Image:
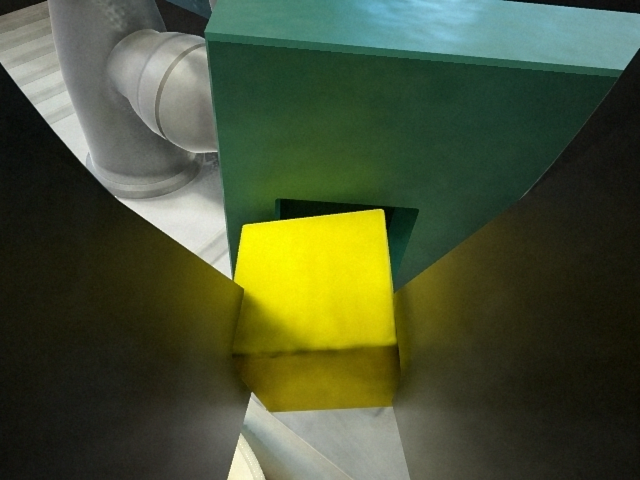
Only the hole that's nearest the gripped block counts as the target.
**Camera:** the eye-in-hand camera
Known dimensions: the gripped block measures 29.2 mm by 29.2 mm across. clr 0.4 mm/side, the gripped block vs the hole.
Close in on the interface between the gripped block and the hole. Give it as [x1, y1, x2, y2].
[150, 130, 490, 470]
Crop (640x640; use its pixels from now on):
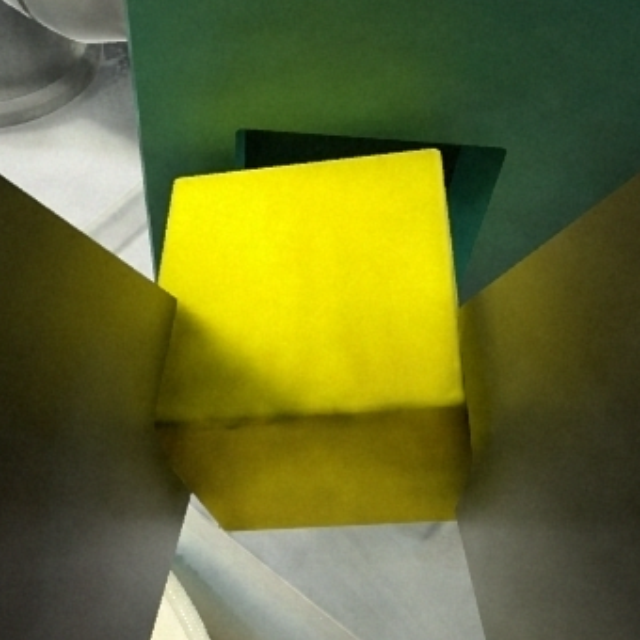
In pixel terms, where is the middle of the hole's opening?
(357, 225)
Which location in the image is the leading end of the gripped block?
(327, 241)
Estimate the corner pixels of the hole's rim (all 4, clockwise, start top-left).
(235, 128), (508, 148), (453, 302), (234, 288)
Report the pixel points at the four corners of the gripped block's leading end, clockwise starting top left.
(172, 176), (439, 144), (457, 295), (241, 315)
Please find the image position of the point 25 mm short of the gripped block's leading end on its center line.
(325, 438)
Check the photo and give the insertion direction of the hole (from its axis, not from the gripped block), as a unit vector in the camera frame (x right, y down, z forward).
[0.02, -0.76, 0.65]
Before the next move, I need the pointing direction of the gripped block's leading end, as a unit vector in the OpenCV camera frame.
[0.01, -0.78, 0.63]
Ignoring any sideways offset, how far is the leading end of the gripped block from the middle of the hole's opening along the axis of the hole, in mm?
3 mm
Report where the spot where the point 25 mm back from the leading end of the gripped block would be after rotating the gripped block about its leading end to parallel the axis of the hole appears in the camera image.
(324, 434)
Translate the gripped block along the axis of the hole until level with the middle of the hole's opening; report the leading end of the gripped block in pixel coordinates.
(327, 224)
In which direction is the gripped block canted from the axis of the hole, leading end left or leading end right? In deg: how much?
0 deg
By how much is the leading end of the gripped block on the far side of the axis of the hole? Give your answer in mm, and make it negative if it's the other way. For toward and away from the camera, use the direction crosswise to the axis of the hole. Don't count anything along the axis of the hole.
0
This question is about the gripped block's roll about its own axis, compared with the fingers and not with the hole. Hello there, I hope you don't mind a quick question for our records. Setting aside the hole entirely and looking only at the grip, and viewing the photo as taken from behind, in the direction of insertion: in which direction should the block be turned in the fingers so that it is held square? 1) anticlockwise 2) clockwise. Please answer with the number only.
2
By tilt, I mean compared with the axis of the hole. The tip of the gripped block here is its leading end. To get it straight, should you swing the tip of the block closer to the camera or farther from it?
farther
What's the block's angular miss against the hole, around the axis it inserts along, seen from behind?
15 degrees counterclockwise
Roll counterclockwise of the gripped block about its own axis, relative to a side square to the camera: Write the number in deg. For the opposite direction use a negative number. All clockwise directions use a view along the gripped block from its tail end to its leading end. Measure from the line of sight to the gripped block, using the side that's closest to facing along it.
11
